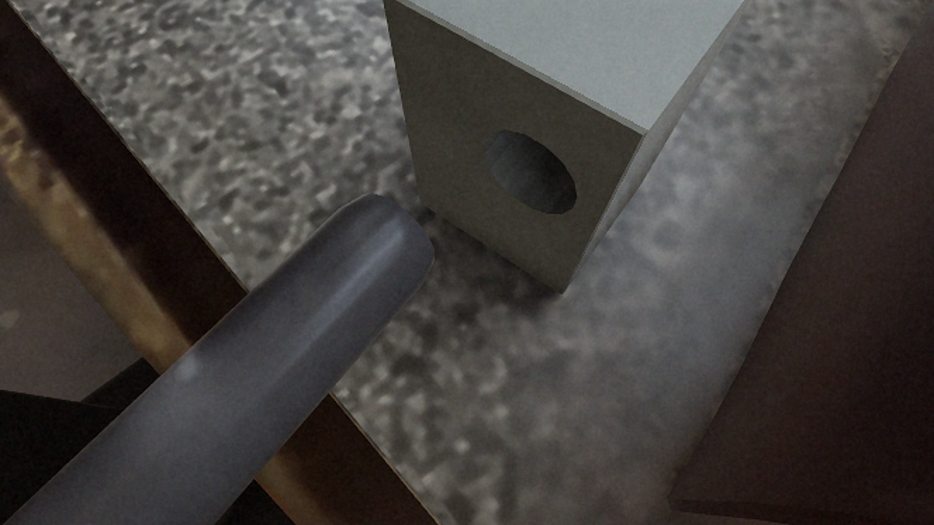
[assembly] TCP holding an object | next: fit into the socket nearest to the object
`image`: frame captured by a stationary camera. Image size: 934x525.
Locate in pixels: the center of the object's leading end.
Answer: [397, 230]
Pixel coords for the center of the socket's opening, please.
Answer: [528, 175]
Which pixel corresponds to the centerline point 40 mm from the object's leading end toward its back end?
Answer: [181, 455]
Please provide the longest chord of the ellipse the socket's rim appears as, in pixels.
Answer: 111 px
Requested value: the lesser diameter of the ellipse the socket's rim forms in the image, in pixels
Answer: 59 px
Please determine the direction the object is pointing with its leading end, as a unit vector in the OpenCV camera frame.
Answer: [0.59, -0.71, 0.37]
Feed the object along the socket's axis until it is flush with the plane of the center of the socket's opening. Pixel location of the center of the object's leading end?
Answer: [482, 130]
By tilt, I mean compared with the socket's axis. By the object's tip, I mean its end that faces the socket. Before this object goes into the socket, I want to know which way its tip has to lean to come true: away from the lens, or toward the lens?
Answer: Toward the lens
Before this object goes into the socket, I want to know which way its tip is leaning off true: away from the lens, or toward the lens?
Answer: Away from the lens
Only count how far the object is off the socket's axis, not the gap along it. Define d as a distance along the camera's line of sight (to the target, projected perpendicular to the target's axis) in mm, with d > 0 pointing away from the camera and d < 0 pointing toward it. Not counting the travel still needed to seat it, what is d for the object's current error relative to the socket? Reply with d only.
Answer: -0.9
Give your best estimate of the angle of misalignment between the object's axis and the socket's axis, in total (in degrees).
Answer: 8°
